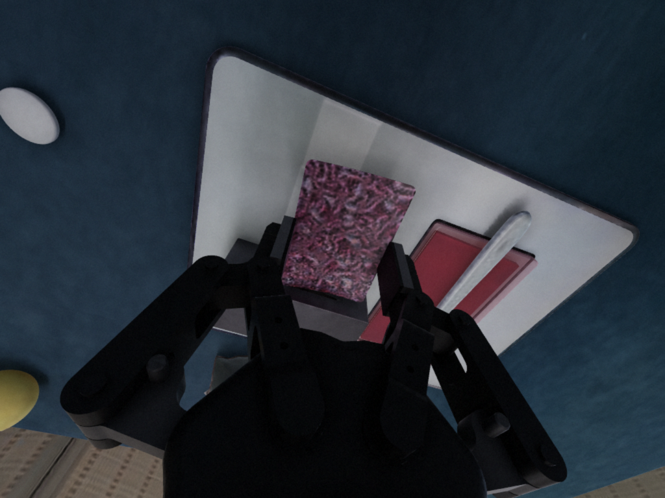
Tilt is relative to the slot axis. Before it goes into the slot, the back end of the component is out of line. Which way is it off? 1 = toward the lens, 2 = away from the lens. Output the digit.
1
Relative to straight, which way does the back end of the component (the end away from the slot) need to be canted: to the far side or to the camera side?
Far side
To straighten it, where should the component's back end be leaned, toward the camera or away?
It should be leaned away from the camera.
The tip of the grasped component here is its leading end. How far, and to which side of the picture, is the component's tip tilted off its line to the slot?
5° to the right
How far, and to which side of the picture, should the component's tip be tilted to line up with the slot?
5° to the left
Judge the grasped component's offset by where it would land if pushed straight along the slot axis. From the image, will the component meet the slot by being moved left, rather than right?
Yes
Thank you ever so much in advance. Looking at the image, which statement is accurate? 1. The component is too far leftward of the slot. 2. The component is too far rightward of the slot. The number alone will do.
2
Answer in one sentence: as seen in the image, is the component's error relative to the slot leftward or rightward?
Its error is rightward.
